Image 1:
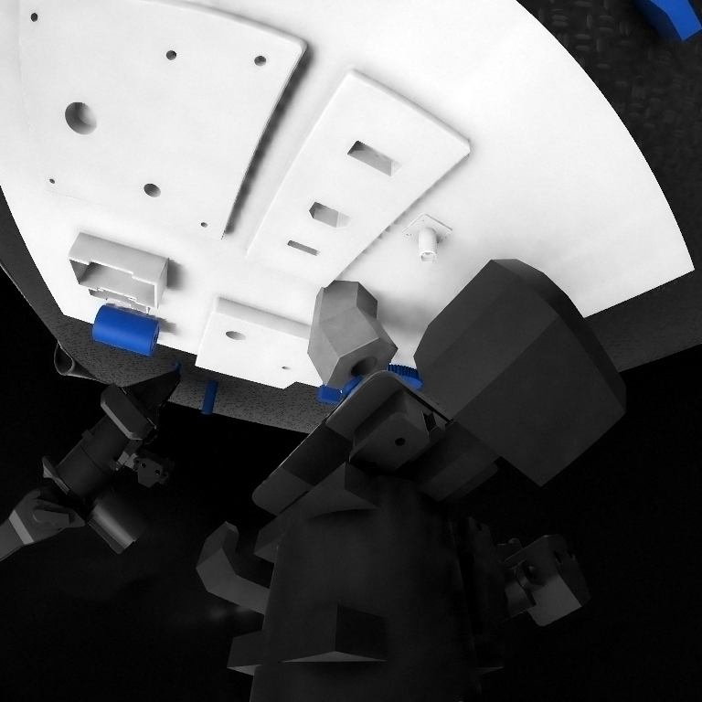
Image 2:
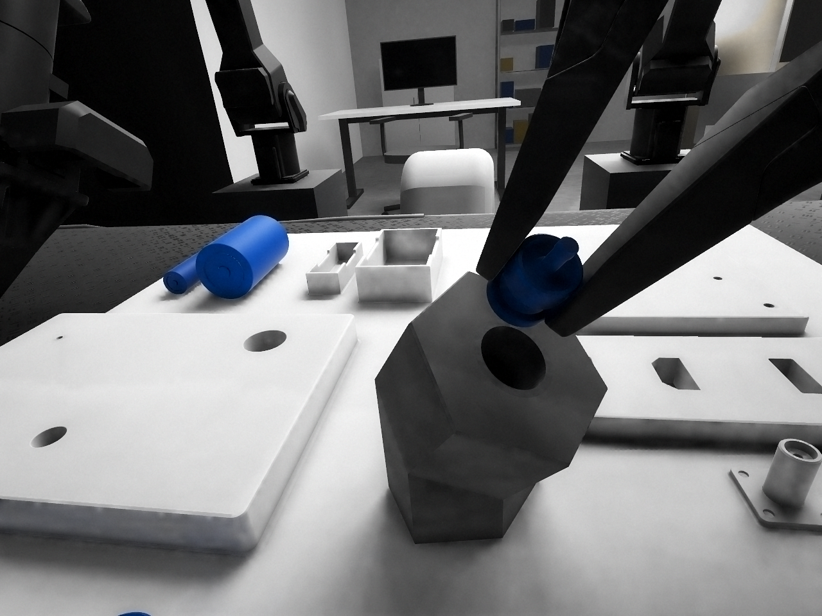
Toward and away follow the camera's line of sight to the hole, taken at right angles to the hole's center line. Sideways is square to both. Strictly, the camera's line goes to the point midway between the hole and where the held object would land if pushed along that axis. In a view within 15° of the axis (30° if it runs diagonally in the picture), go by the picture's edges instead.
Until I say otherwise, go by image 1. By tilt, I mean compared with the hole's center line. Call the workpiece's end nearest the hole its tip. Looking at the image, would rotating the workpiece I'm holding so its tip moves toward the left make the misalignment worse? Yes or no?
Yes
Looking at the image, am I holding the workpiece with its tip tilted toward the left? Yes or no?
Yes
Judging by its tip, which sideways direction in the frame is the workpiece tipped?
Left
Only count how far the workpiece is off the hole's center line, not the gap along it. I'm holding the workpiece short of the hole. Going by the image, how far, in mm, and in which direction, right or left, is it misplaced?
9.9 mm, left
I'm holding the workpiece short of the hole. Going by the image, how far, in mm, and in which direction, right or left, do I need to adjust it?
9.9 mm, right
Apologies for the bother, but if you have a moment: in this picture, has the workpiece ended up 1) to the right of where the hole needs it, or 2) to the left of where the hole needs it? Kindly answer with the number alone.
2
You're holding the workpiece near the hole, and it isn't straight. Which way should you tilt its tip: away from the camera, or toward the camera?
away
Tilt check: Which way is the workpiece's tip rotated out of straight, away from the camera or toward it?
The tip is rotated 15° toward the camera.
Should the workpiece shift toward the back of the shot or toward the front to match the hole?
Toward the back
